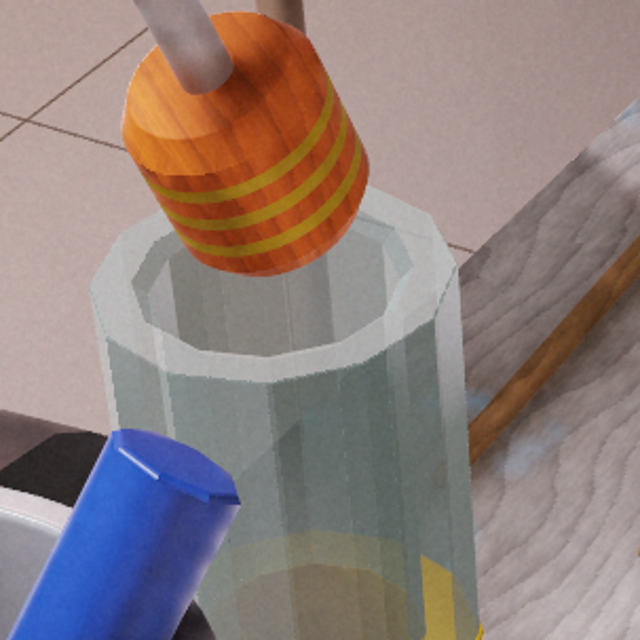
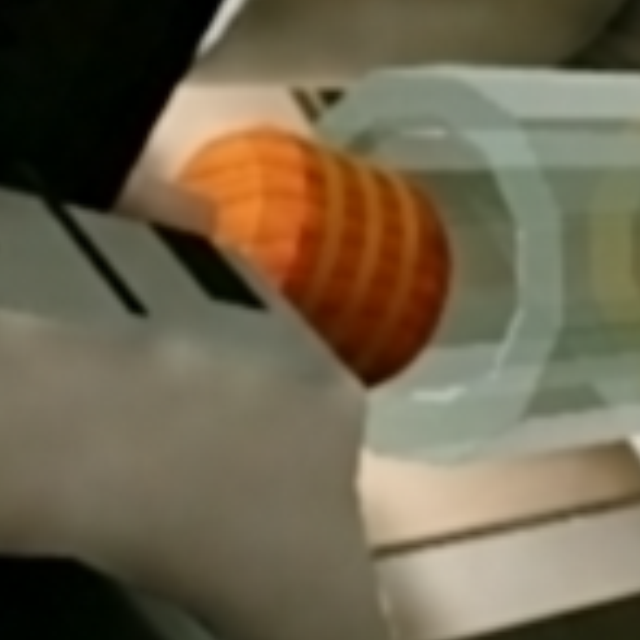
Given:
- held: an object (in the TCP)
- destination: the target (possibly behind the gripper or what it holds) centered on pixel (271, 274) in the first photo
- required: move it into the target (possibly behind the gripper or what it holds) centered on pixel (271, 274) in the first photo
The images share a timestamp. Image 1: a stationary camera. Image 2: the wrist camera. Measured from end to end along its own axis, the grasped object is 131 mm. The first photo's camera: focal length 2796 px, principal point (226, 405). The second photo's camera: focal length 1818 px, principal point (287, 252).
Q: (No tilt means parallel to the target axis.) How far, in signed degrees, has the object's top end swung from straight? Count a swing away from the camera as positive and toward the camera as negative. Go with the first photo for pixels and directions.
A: -11.6°
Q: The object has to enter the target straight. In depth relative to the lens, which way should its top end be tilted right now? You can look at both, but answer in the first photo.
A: Away from the lens
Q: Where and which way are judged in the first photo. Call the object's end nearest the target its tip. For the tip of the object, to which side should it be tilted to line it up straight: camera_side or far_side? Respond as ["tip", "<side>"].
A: ["tip", "camera_side"]
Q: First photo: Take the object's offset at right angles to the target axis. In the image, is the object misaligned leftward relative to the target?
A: No
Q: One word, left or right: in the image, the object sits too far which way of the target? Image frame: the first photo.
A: right
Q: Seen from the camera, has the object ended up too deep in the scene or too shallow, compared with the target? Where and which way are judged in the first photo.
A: Too deep
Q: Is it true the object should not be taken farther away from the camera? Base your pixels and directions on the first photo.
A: Yes
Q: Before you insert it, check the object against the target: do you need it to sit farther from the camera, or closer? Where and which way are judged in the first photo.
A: Closer
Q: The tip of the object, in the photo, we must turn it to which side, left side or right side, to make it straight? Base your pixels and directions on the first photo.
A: left
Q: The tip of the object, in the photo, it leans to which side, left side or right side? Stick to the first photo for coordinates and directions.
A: right
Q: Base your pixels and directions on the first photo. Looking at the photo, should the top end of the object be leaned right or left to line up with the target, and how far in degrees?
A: Right, 16.8°
